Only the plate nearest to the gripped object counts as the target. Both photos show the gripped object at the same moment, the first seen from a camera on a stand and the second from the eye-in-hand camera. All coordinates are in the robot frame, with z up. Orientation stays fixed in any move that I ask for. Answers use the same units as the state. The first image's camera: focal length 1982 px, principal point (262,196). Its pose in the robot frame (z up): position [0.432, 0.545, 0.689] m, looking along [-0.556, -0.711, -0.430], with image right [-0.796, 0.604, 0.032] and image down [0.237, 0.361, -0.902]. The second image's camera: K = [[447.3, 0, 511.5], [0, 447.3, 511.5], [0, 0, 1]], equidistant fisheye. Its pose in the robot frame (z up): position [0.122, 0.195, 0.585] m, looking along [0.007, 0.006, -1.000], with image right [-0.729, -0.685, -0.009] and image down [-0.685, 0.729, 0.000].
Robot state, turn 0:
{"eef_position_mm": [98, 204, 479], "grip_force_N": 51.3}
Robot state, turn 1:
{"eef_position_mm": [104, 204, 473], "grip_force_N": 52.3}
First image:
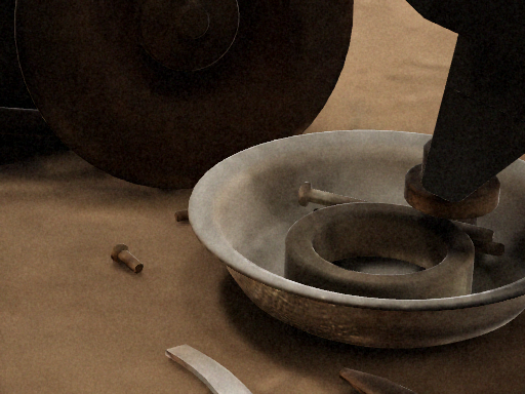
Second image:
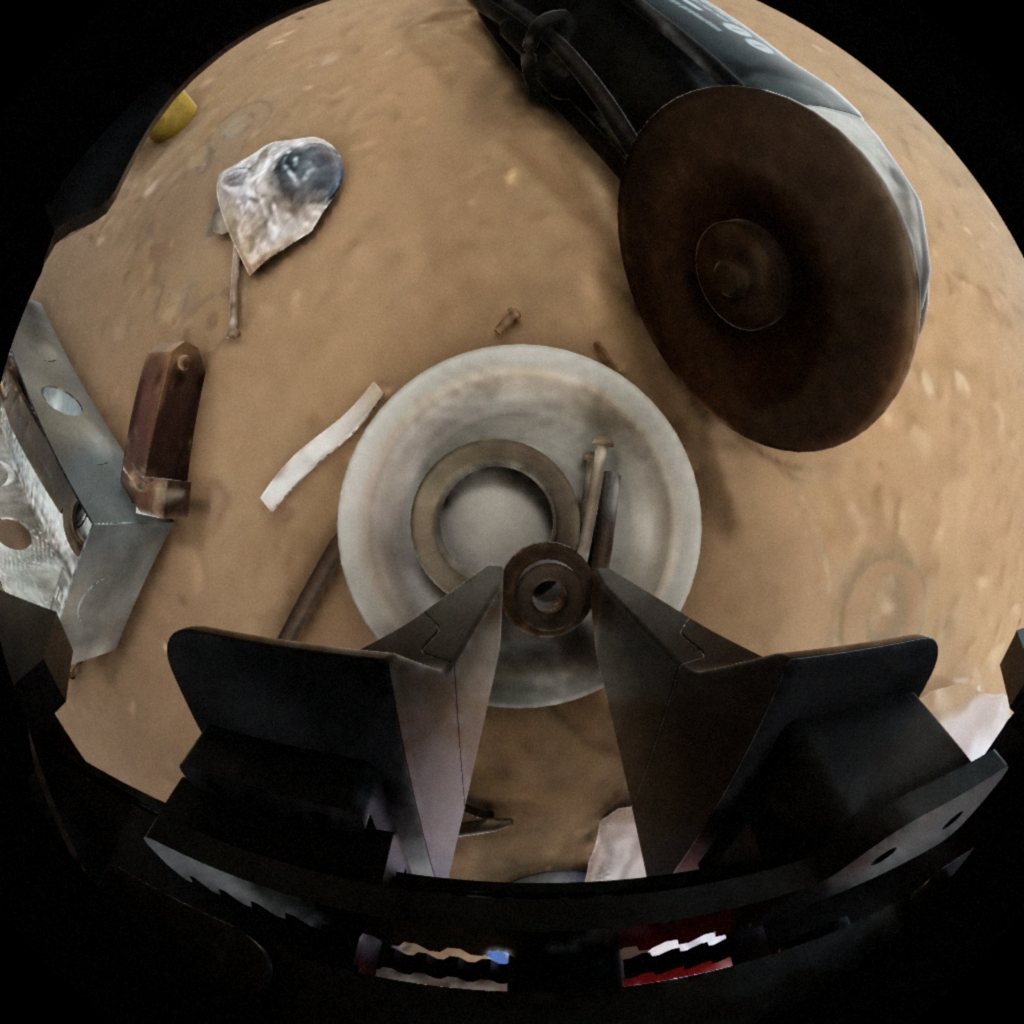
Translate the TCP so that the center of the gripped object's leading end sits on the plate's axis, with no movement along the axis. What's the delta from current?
[16, -7, 0]
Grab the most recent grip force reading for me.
52.3 N
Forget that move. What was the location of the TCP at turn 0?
[98, 204, 479]
